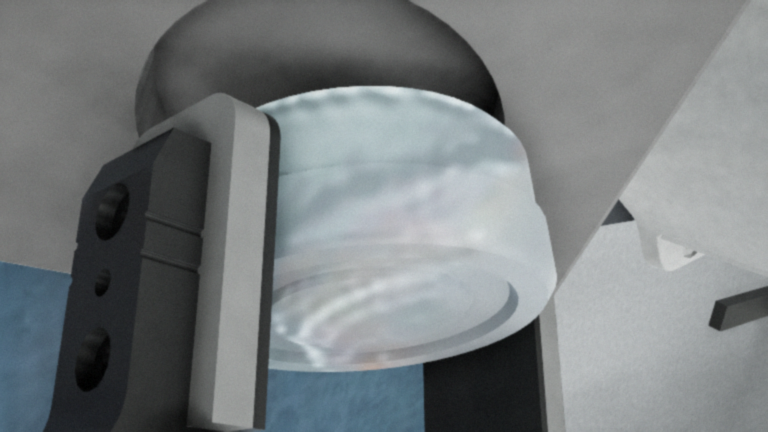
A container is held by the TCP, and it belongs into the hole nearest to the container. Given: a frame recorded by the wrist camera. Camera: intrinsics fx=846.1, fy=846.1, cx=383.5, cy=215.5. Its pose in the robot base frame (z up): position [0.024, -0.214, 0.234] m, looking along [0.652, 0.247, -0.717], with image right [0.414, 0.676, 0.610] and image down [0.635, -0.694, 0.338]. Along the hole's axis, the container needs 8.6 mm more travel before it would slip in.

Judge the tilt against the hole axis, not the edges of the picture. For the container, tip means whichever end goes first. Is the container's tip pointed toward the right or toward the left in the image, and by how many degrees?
Toward the left, 8.3°
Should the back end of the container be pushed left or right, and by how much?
Left, 8.3°
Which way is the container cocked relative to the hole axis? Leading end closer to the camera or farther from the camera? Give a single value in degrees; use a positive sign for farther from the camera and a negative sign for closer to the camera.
-16.5
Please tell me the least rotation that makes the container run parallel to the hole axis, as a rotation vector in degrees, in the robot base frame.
[-1, -13, -13]
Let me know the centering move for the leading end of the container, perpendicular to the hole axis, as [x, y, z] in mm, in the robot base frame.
[-2.4, -3.8, -3.7]
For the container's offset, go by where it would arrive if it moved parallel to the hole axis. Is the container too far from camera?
No
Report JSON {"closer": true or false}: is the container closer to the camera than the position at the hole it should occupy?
{"closer": true}
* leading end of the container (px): (355, 179)
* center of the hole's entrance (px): (320, 140)
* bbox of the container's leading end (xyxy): [181, 80, 523, 249]
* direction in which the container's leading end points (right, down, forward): [-0.08, -0.89, 0.44]
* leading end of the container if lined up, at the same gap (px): (316, 179)
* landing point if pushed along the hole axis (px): (357, 141)
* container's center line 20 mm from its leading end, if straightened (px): (347, 284)
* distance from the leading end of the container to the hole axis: 5.8 mm
